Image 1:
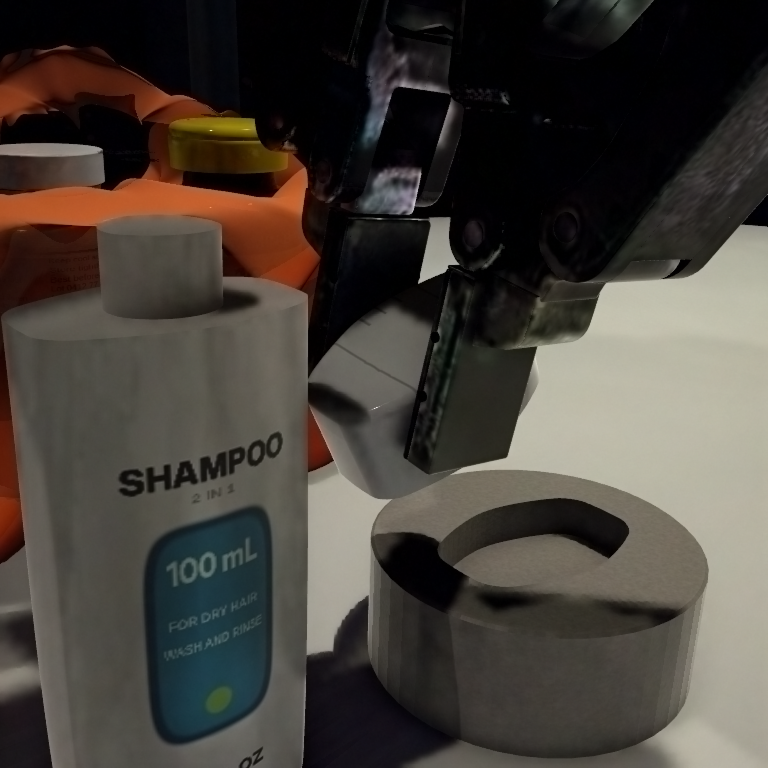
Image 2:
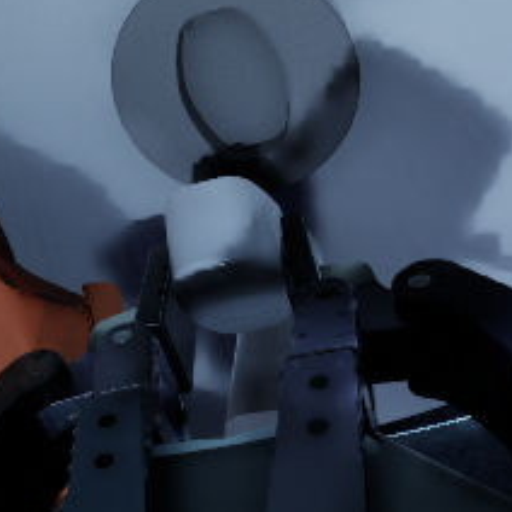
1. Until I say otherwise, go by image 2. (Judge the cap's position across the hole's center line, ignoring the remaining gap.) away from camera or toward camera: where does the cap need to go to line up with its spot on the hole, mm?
toward camera, 27 mm
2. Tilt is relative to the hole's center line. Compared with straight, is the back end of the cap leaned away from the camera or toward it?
Away from the camera
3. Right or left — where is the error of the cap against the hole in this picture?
Right
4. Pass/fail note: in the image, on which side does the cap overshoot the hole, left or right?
Right
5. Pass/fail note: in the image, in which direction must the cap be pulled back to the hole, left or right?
Left
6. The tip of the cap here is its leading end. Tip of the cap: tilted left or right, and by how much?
Left by 17°
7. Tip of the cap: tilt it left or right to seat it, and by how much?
Right by 17°
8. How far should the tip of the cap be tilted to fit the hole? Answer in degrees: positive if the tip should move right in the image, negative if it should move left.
+17°
